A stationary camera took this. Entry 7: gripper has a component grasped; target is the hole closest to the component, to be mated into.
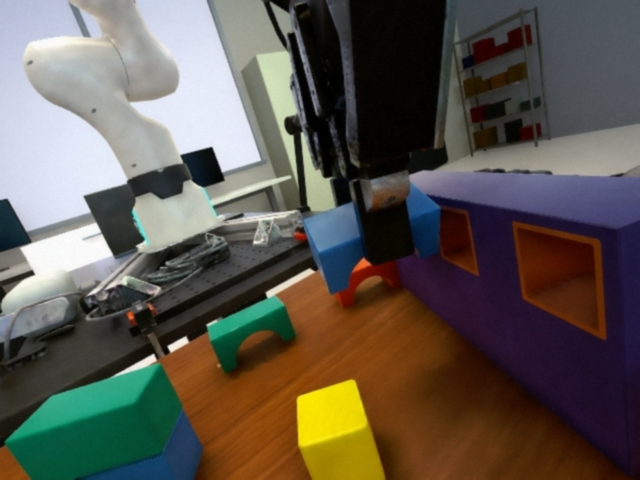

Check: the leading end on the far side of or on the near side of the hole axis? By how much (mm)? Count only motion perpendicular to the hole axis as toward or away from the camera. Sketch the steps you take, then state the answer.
Leading end at (424, 216), hole at (453, 237)
Gap along the axis ≈ 12.5 mm
Pushed straight in, it lands at (445, 208)
Its miss has a component of 3.5 px to the near side
Scale that way ≈ 0.95 px/mm
Offset = 3.5 / 0.95 = 3.7 mm
So: 3.7 mm to the near side
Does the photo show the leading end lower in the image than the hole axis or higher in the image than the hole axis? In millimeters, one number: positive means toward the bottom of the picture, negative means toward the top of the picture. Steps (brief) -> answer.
Leading end at (424, 216), hole at (453, 237)
Gap along the axis ≈ 12.5 mm
Pushed straight in, it lands at (445, 208)
Its miss has a component of 29.9 px toward the top of the picture
Scale that way ≈ 1.91 px/mm
Offset = 29.9 / 1.91 = 15.7 mm
So: -15.7
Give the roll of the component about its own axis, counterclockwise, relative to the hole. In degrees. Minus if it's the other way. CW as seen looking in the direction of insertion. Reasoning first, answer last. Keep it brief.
Across its leading end, its midline runs from (424, 237) to (424, 192)
Matched to the hole, that would run from (430, 242) to (417, 188)
So it's rolled about 25° clockwise
So: -25
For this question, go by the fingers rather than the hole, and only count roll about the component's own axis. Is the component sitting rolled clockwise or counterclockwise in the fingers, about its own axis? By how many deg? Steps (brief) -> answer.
Across its leading end, its midline runs from (424, 237) to (424, 192)
Square in the fingers, that would run from (430, 242) to (417, 188)
So it's rolled about 26° clockwise
So: 26° clockwise
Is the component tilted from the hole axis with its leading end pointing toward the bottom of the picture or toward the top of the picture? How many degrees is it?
1° up
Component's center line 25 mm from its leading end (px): (380, 232)
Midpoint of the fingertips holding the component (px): (375, 250)
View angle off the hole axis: 63°
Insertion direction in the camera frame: [0.94, -0.33, 0.10]
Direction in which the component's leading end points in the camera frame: [0.93, -0.35, 0.10]
